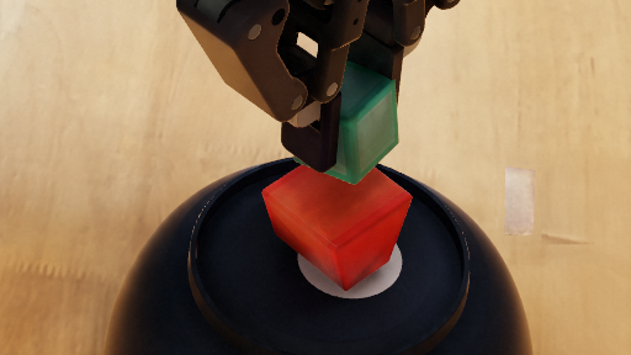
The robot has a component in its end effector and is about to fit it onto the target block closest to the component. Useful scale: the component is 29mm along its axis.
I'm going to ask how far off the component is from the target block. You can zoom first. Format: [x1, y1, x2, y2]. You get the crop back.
[190, 0, 480, 290]
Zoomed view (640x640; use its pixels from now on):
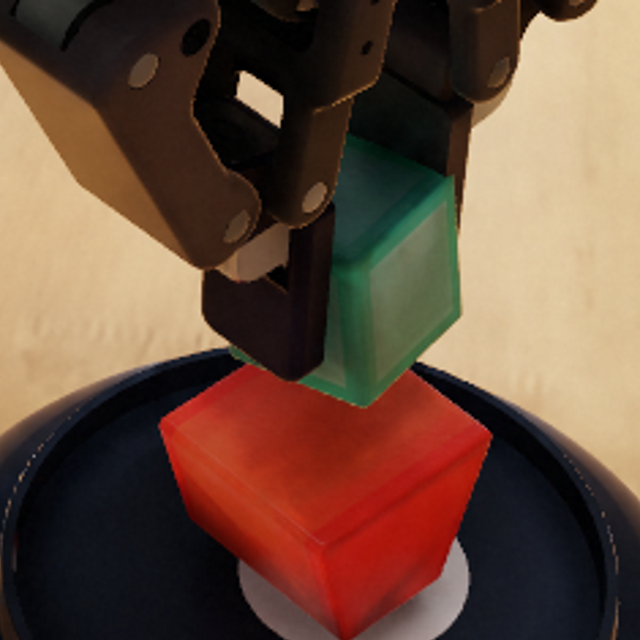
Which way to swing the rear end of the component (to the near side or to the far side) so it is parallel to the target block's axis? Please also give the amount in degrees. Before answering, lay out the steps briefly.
Leading end at (347, 337)
20 mm back along its center line: (338, 238)
If it were straight, that would be at (356, 247)
The difference has a component of 8.9 px to the far side
At about 4.37 px/mm, that's 8.9 / 4.37 = 2.0 mm
Its rear end leans asin(2.0 / 20) = 6° that way, so its leading end points to the near side
Final answer: near side, 6 degrees
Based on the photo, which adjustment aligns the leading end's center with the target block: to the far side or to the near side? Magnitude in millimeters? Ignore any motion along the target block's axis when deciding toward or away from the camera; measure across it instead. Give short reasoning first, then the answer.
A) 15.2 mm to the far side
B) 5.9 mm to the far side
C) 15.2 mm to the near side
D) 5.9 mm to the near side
Leading end at (347, 337), target block at (326, 424)
Gap along the axis ≈ 14.5 mm
Pushed straight on, it lands at (340, 399)
Its miss has a component of 26.1 px to the far side
Scale that way ≈ 4.4 px/mm
Offset = 26.1 / 4.4 = 5.9 mm
Final answer: D
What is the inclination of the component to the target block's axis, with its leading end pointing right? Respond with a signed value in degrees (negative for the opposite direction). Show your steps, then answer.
Leading end at (347, 337)
20 mm back along its center line: (338, 238)
If it were straight, that would be at (356, 247)
The difference has a component of 18.9 px left
At about 6.34 px/mm, that's 18.9 / 6.34 = 3.0 mm
Its rear end leans asin(3.0 / 20) = 9° that way, so its leading end points right
Final answer: 9
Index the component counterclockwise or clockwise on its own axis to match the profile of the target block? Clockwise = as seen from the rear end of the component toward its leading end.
clockwise
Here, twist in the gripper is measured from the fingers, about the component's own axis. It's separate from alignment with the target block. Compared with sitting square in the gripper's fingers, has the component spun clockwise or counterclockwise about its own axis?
counterclockwise
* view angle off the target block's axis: 44 degrees
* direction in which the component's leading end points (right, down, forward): [0.08, 0.77, 0.63]
